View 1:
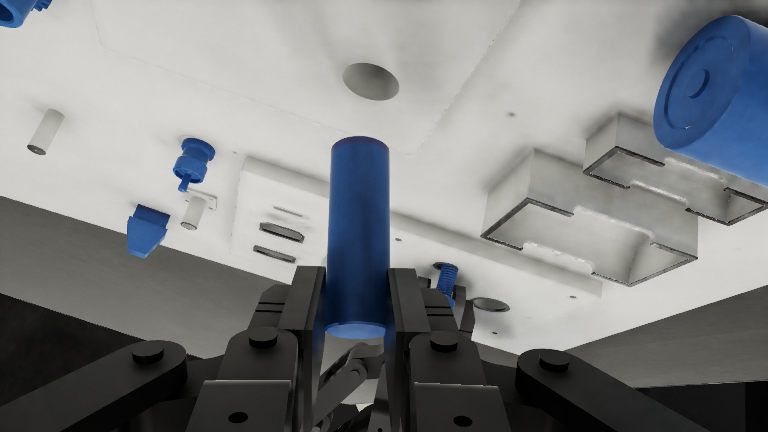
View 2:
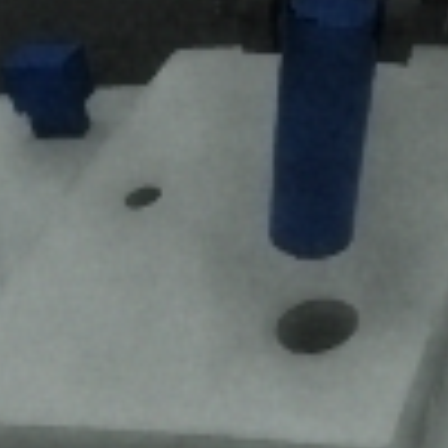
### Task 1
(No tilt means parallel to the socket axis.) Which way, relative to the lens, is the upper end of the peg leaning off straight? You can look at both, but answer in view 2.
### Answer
Toward the lens

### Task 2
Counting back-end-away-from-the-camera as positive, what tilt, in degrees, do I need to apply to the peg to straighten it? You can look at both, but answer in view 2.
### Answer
4 degrees

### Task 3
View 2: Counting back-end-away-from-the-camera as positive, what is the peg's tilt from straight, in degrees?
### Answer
-4 degrees

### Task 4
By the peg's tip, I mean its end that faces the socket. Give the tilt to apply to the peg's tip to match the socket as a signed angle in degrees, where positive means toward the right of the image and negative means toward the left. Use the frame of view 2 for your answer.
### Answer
+12°

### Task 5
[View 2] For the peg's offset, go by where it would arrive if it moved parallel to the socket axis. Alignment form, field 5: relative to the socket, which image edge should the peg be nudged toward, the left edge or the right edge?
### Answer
Left edge

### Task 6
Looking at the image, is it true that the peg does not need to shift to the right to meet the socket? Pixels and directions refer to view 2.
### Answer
Yes
